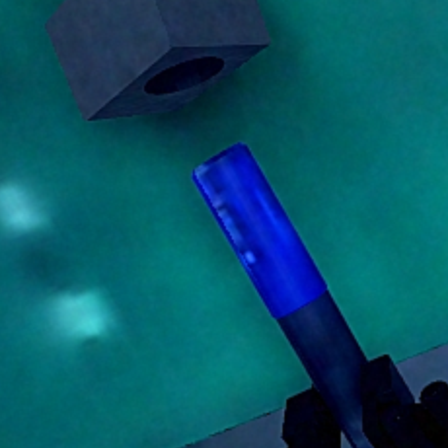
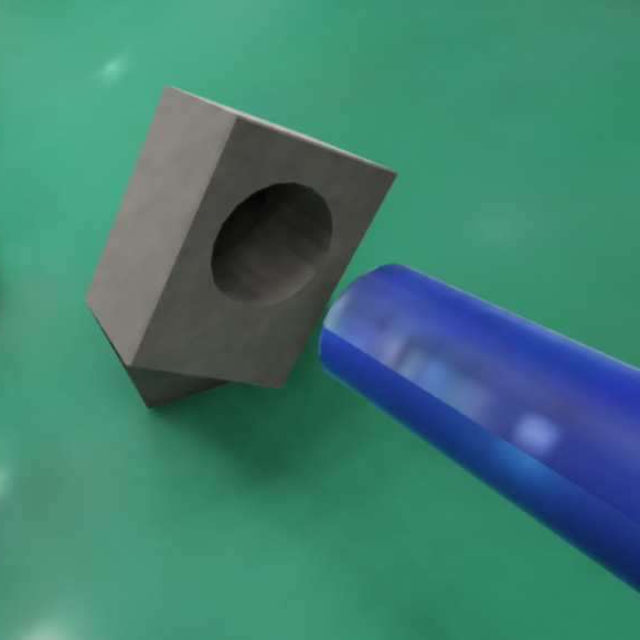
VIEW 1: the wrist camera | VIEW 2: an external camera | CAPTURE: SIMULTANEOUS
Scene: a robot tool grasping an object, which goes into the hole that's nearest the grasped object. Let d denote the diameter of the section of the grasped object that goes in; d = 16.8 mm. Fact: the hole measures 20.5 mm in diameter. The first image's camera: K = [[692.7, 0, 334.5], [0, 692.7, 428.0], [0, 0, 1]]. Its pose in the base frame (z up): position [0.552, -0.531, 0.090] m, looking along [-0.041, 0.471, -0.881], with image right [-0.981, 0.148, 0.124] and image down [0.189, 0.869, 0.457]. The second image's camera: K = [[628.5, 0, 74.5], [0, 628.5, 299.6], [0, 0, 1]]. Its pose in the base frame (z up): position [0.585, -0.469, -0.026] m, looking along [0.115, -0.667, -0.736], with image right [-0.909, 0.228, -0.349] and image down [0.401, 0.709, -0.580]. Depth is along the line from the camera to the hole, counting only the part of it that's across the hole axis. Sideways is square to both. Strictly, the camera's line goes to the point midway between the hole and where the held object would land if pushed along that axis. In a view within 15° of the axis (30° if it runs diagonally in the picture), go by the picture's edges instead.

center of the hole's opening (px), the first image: (184, 76)
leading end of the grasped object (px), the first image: (216, 157)
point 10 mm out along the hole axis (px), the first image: (200, 118)
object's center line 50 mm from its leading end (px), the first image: (314, 326)
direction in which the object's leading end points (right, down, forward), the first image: [-0.49, -0.81, -0.33]
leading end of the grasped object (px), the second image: (361, 318)
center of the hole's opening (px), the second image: (272, 248)
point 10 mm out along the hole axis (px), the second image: (311, 276)
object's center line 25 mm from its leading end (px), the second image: (569, 437)
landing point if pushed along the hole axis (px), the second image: (277, 257)
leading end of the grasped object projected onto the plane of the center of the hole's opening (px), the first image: (187, 78)
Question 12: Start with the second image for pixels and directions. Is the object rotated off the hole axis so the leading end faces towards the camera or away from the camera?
towards
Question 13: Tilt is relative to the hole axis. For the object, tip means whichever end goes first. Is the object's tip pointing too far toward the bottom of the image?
Yes
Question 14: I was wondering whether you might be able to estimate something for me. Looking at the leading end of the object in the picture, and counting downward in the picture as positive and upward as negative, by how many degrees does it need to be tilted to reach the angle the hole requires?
-5.8°
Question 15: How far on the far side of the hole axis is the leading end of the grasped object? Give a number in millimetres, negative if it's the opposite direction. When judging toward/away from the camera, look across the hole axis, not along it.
1.9
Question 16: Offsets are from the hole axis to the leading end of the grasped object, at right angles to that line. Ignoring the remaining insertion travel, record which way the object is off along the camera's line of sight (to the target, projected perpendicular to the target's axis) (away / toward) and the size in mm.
Away, 1.9 mm
